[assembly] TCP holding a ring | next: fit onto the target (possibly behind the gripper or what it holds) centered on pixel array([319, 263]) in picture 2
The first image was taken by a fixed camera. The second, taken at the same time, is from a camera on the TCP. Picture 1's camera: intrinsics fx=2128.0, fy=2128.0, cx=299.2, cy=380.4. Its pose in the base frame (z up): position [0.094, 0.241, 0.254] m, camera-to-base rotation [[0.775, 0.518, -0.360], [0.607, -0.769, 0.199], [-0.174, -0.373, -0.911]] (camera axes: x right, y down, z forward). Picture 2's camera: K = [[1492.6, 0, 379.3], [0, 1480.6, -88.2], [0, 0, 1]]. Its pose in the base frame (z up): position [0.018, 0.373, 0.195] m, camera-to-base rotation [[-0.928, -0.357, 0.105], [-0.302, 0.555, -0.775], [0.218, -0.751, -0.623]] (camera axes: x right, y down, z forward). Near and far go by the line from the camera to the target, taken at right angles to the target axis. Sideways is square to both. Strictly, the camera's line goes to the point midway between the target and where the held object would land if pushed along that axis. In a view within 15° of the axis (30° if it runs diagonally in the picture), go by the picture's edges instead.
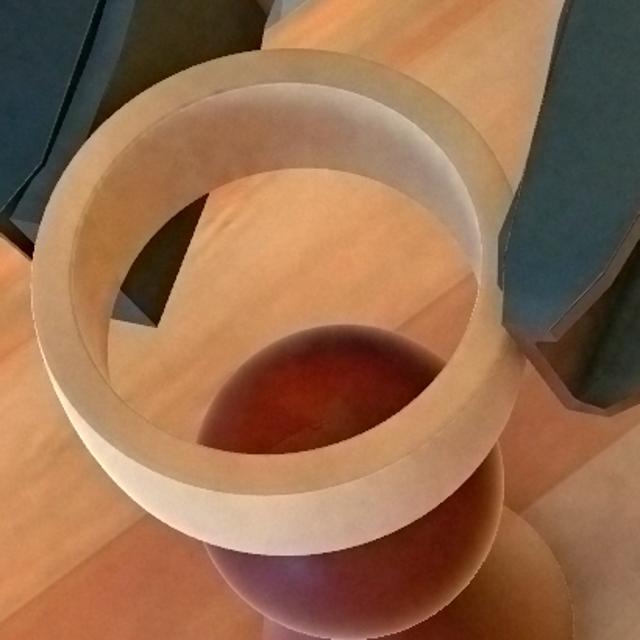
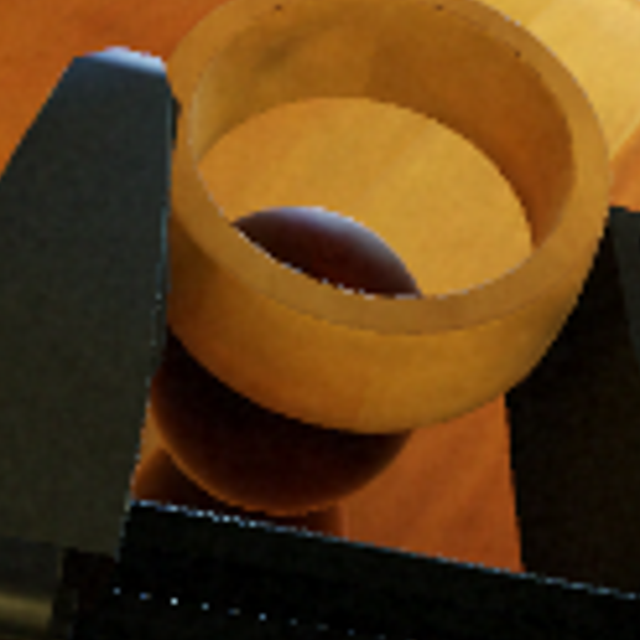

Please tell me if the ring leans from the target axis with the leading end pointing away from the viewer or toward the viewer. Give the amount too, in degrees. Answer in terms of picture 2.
away, 3 degrees
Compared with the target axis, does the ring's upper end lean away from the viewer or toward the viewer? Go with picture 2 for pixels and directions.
toward
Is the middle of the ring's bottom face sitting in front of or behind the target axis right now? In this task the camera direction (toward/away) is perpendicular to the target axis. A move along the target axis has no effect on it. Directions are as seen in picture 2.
in front
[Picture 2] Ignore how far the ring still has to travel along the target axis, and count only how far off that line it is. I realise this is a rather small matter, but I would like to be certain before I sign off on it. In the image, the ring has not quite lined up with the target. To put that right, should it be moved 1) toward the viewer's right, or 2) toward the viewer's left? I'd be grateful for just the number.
2
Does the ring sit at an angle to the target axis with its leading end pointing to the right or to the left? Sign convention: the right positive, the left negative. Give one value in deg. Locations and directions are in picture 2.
3
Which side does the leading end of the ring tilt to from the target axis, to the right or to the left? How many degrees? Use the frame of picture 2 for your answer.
right, 3 degrees
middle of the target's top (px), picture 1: (319,422)
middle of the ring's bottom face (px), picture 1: (295,337)
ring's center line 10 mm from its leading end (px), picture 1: (282,288)
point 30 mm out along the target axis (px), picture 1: (256,287)
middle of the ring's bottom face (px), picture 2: (358,234)
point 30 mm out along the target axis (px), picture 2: (385,59)
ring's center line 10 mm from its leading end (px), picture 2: (374,168)
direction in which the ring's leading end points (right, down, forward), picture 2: [-0.16, 0.74, 0.66]
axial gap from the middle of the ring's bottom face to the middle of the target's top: 10.2 mm
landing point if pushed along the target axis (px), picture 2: (336,298)
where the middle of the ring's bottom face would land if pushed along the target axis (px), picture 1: (314,380)
